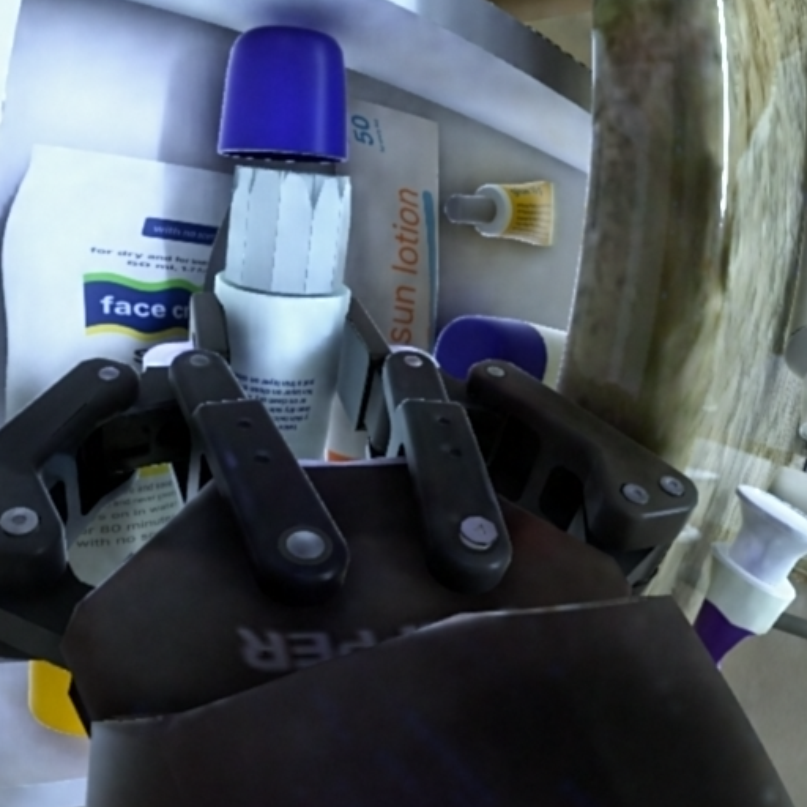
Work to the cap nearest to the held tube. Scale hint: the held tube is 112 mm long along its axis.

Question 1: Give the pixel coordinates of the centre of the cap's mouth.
(282, 156)

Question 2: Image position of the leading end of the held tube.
(292, 170)

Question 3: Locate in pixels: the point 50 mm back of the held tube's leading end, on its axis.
(274, 352)

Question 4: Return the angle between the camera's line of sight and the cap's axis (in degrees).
86°

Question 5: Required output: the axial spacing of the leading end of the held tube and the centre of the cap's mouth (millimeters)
4 mm

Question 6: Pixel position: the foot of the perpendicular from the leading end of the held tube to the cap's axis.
(281, 171)

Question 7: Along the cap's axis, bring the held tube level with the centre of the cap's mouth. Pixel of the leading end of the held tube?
(293, 155)

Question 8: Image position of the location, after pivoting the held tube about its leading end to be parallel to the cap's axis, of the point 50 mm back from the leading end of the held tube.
(276, 356)

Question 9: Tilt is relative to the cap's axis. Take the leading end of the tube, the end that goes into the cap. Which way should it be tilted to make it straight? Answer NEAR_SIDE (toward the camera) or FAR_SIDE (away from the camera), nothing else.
FAR_SIDE

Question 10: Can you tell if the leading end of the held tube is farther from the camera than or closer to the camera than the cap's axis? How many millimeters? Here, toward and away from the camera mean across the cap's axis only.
Unclear from this view: somewhere between 19 mm closer and 6 mm farther. I'd look again from closer, or from another side.

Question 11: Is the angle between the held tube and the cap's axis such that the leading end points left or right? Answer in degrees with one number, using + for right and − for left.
+1

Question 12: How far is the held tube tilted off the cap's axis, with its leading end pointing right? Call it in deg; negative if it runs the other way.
+1

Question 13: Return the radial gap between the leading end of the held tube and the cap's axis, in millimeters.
8 mm
